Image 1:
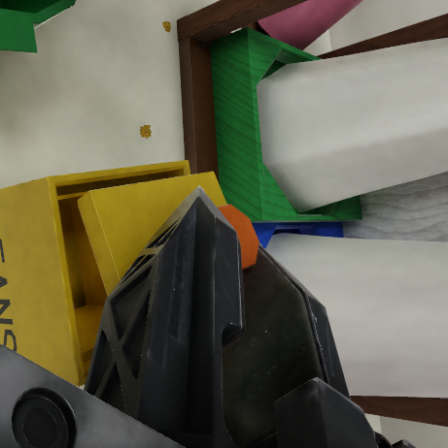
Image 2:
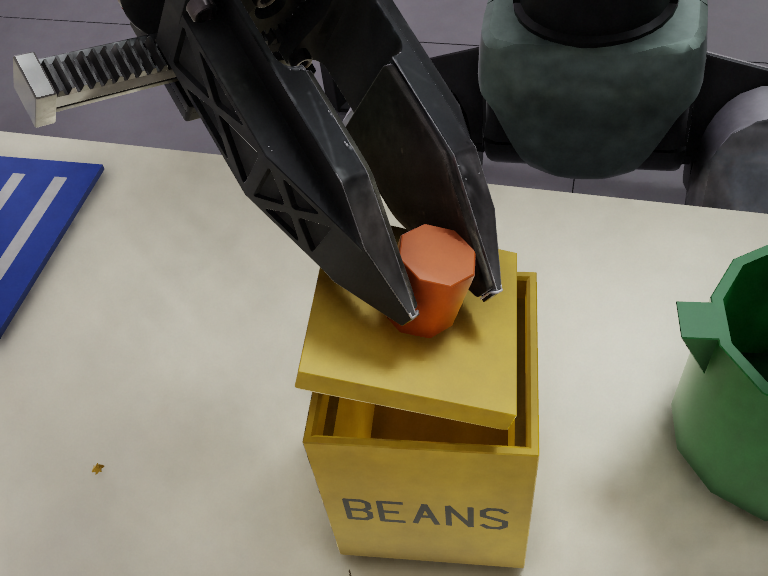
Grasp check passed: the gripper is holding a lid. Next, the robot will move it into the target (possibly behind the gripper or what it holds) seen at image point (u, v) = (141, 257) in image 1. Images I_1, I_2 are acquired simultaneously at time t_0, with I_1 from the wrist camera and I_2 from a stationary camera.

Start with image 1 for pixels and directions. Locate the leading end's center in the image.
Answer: (170, 267)
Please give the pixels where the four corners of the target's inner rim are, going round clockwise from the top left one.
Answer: (55, 183), (185, 166), (211, 316), (84, 375)
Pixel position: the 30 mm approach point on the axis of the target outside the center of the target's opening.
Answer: (221, 252)
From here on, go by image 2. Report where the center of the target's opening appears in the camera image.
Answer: (427, 351)
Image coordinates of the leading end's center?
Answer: (409, 327)
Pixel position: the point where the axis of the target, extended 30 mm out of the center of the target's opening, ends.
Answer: (420, 269)
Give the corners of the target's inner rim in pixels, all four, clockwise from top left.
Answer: (342, 272), (528, 277), (529, 447), (312, 435)
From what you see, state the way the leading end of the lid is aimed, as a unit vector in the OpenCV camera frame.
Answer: [-0.20, 0.61, 0.76]
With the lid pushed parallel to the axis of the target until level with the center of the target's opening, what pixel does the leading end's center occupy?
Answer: (412, 353)
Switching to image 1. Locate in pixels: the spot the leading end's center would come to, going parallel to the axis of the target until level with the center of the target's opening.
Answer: (145, 268)
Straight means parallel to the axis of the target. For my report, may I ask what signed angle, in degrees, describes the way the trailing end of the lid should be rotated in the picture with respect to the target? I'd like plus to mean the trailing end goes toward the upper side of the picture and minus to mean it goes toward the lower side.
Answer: -16°
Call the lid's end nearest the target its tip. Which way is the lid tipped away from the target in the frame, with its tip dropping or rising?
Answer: dropping
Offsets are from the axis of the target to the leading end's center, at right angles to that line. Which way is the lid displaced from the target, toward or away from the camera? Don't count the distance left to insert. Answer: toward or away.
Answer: away
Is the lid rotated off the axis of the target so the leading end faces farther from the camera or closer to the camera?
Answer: farther
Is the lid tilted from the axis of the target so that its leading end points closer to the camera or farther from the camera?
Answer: farther
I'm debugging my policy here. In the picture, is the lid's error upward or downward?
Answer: Downward
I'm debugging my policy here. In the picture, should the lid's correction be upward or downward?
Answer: Upward
